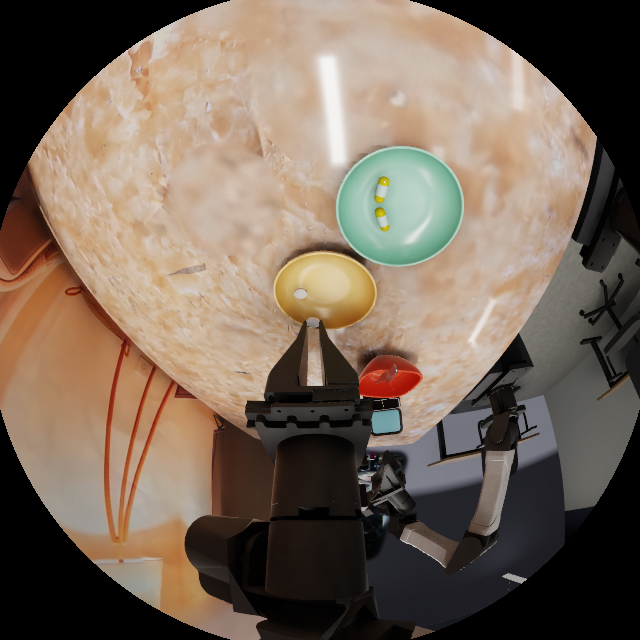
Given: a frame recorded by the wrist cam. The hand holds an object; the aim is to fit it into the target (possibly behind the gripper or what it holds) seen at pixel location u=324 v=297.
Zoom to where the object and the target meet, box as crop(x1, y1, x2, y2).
crop(240, 180, 450, 390)
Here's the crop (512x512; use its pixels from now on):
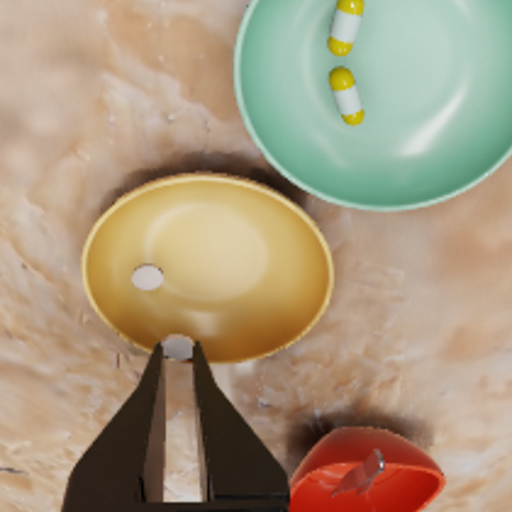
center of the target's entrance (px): [206, 285]
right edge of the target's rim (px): [326, 297]
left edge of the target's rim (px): [85, 275]
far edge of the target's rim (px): [197, 362]
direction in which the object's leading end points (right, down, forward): [0.08, -0.77, 0.63]
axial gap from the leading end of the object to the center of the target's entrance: 22 mm
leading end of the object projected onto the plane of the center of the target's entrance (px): [183, 301]
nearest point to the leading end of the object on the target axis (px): [203, 326]
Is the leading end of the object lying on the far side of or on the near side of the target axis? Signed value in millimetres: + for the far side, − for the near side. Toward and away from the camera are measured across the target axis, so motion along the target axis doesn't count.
+10
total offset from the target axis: 13 mm
